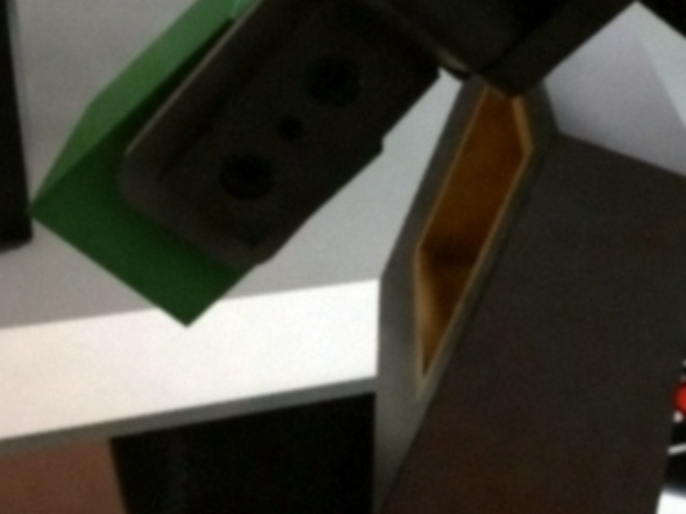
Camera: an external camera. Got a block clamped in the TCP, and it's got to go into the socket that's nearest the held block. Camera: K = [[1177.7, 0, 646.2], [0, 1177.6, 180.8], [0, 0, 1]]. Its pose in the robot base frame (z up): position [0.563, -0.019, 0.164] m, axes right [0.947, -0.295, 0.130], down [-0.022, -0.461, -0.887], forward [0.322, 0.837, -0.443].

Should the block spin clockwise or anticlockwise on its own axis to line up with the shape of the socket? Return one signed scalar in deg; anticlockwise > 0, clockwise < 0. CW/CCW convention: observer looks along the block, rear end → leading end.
-1
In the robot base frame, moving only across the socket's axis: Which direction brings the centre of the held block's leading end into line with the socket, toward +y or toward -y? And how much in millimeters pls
+y, 8.5 mm
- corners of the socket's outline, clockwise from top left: (502, 55), (523, 156), (423, 380), (419, 249)
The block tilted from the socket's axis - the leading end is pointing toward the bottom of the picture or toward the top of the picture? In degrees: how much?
down, 22°
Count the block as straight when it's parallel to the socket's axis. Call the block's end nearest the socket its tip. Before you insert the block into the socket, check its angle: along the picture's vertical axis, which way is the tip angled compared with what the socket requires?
Down
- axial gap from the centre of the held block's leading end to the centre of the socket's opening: 27.5 mm
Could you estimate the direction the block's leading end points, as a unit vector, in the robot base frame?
[0.73, -0.10, -0.68]
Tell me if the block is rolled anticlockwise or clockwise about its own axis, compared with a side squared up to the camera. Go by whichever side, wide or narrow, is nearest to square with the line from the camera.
clockwise
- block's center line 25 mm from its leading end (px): (157, 69)
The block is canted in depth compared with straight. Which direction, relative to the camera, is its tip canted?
Away from the camera
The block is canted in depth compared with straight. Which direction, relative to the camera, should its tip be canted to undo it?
Toward the camera
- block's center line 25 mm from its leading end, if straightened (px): (119, 129)
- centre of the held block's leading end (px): (293, 182)
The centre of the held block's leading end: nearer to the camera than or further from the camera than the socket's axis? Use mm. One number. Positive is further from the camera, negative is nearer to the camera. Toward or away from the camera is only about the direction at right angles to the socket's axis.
-7.7
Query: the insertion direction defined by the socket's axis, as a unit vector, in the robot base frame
[0.95, -0.11, -0.30]
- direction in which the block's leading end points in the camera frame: [0.63, 0.63, 0.45]
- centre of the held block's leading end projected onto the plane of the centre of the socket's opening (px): (467, 235)
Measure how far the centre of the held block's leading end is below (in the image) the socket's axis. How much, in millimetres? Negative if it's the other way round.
3.8
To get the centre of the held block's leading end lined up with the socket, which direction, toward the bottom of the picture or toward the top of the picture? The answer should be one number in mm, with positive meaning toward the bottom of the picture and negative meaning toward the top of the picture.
-3.8
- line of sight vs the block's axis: 75°
